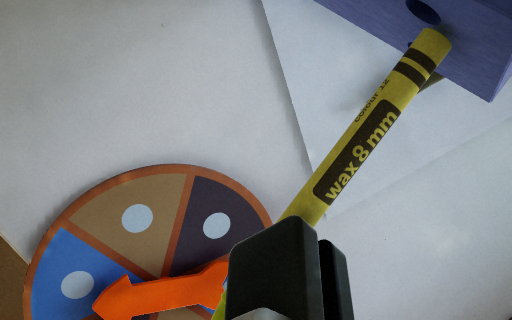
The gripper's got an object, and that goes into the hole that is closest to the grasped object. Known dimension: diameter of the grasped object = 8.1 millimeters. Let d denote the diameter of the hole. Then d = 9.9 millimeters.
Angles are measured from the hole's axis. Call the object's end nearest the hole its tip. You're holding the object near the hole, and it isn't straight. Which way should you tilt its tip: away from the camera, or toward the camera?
away

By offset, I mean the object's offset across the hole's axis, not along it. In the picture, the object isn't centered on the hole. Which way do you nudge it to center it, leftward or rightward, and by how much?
Leftward, 6.4 mm

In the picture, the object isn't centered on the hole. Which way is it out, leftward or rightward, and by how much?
Rightward, 6.4 mm

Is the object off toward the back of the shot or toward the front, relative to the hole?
Toward the back
